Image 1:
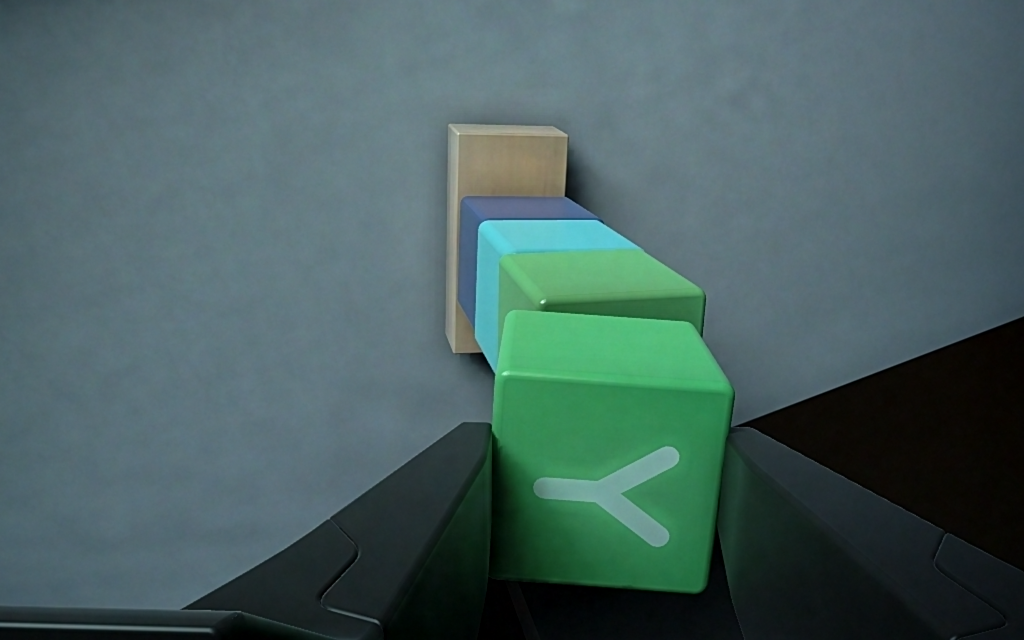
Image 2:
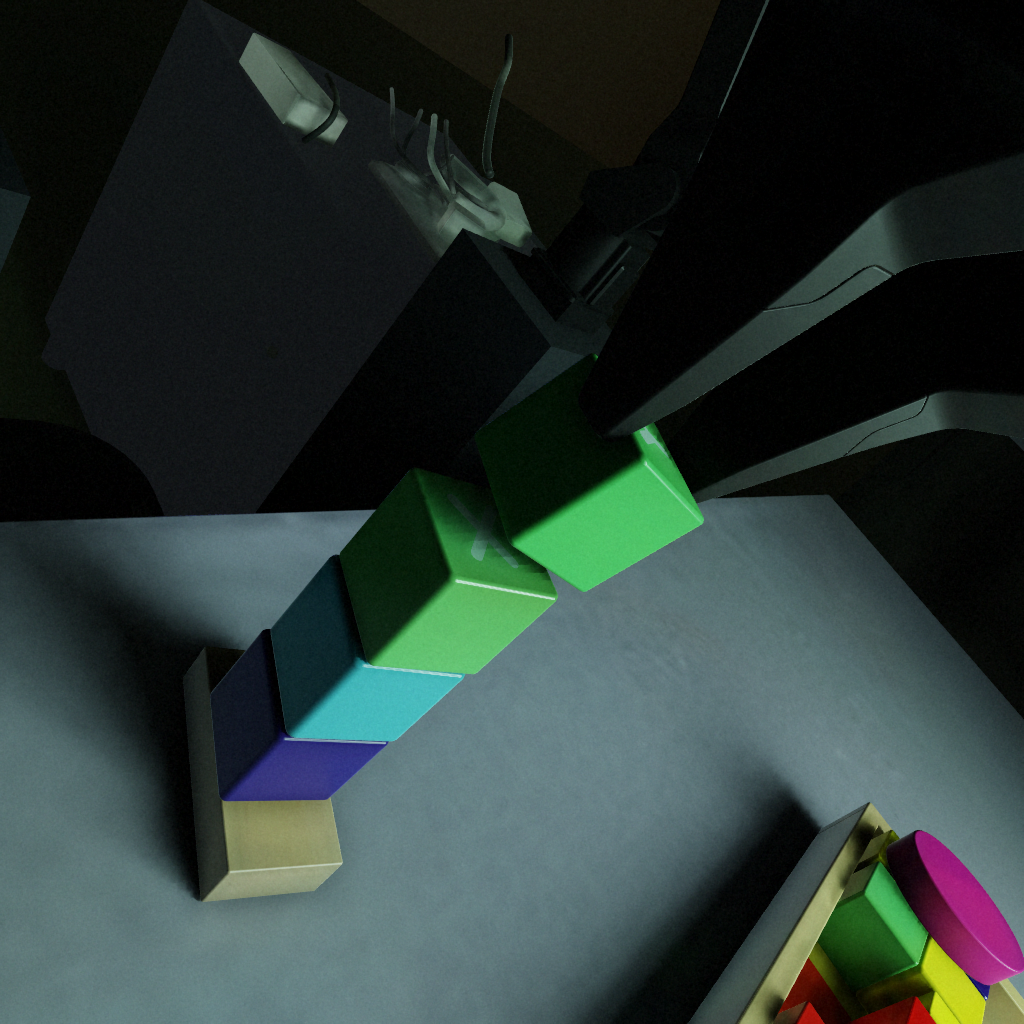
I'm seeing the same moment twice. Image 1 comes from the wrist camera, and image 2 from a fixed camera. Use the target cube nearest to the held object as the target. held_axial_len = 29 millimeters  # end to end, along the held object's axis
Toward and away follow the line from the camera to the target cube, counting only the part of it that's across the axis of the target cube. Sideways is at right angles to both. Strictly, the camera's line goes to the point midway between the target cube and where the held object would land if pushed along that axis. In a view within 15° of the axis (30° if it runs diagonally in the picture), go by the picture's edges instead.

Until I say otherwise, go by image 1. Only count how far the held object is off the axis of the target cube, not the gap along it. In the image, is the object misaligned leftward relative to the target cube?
Yes
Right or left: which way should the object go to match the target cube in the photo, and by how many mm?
Right, 6.1 mm
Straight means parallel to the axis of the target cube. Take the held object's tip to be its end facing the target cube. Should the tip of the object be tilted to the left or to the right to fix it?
The tip should be tilted to the left.
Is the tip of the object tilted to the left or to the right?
The tip is tilted to the right.
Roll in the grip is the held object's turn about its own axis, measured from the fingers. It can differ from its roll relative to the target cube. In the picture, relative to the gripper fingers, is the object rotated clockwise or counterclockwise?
It's rotated clockwise.
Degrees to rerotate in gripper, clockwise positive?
-3°
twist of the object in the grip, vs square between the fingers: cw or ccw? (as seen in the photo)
cw
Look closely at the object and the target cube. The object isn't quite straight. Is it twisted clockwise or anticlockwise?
clockwise
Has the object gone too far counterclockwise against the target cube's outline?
No
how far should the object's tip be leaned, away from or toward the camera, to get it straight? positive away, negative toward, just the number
-13°
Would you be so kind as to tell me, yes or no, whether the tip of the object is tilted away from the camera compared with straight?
Yes
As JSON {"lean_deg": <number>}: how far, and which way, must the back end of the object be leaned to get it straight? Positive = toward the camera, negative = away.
{"lean_deg": -13}
